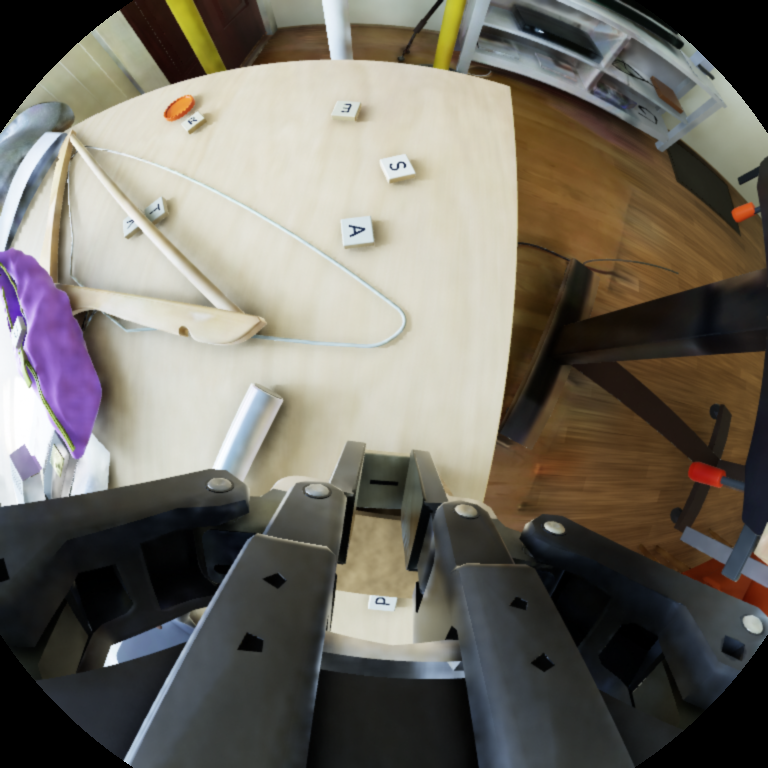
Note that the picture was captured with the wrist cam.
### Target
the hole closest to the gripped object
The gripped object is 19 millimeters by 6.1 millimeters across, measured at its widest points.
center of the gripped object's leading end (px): x=377, y=505
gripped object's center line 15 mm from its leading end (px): x=384, y=464
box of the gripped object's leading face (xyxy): [348, 500, 406, 509]
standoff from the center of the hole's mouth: 2.5 mm
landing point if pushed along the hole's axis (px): x=376, y=511
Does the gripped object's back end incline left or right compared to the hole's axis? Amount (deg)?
left, 0.1 degrees
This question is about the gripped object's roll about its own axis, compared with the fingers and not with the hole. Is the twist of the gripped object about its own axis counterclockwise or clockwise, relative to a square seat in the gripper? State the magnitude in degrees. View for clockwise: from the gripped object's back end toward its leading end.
counterclockwise, 14.2 degrees
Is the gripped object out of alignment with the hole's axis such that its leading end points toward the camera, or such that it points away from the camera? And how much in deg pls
toward, 0.9 degrees
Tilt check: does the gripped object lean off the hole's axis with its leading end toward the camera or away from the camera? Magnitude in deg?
toward, 0.9 degrees
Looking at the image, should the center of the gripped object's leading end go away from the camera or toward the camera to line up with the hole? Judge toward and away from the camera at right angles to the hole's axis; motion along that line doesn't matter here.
away
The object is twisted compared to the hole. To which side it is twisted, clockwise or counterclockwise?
Counterclockwise
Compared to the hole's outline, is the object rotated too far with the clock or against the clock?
against
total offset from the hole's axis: 3.7 mm
